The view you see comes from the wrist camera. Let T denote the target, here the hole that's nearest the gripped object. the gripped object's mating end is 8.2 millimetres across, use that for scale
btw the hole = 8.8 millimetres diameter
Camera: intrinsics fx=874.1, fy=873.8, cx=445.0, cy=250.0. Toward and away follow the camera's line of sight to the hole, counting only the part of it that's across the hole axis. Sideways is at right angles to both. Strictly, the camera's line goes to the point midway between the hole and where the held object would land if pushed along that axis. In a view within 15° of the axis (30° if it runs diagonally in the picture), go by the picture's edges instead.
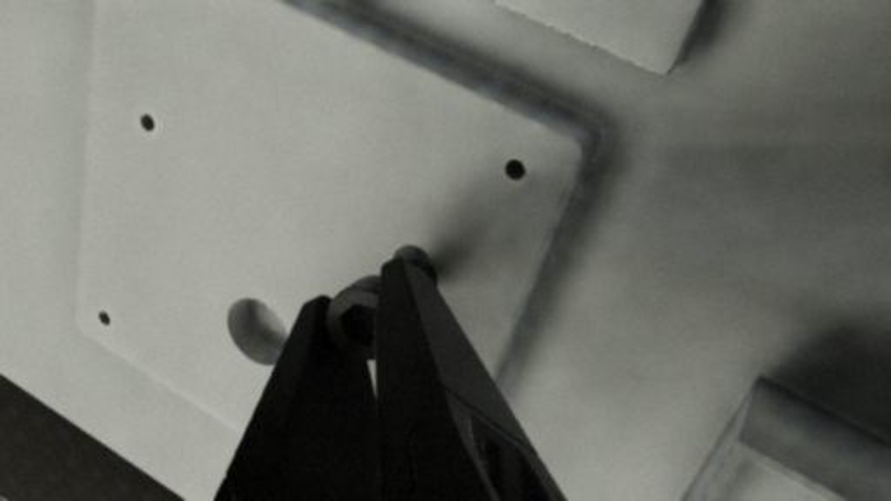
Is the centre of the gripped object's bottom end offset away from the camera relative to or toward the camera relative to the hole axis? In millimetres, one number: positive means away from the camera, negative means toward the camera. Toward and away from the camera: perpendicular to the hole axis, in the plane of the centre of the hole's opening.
-2
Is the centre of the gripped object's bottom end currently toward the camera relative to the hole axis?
yes
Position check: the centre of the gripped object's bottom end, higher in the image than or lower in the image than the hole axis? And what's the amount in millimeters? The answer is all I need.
lower, 3 mm
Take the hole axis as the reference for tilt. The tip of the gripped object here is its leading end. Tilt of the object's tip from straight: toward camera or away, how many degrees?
Away, 12.9°
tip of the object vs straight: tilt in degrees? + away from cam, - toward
+12.9°
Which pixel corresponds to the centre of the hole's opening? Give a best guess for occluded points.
(412, 266)
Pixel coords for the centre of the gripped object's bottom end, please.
(417, 279)
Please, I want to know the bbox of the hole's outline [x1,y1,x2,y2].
[393, 245, 432, 286]
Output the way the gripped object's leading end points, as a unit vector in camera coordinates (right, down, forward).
[0.31, -0.24, 0.92]
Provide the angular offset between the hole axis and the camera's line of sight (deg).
38.3°
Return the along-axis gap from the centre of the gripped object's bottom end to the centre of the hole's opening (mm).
3 mm
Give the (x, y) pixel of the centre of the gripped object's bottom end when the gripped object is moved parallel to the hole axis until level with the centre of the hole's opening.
(425, 272)
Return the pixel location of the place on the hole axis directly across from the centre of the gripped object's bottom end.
(404, 272)
